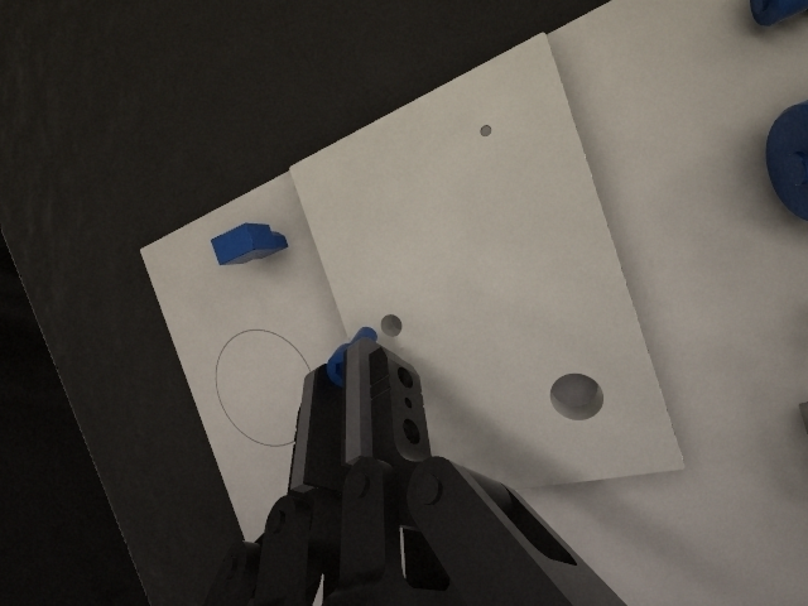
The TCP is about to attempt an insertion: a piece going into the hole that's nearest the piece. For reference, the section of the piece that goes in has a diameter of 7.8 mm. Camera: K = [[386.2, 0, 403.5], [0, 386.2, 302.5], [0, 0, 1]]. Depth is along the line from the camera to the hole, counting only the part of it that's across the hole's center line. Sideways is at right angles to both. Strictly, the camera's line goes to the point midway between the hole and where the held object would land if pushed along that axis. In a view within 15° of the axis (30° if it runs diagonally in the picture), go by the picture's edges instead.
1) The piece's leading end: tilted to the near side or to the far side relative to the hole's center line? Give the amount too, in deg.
Can't tell exactly from this view: somewhere between 4° to the near side and 34° to the far side. A closer look or another angle would help.

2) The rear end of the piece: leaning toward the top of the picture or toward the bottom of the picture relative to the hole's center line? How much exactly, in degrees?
Unclear from this view: probably between 12° up and 25° down. A closer look or another angle would help.

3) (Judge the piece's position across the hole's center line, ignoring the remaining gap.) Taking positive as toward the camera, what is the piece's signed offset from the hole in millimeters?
-5 mm

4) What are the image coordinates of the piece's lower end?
(367, 335)

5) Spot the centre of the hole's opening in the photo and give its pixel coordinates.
(391, 325)

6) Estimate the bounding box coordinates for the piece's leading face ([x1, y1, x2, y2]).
[357, 326, 377, 345]

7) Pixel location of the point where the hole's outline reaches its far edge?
(382, 330)

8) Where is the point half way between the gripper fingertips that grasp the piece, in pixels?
(356, 385)

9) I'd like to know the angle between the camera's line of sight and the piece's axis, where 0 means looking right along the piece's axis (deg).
29°

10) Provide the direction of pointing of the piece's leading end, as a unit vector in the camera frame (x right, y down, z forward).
[0.17, -0.33, 0.93]

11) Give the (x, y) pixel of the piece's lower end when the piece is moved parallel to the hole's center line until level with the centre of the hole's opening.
(380, 328)
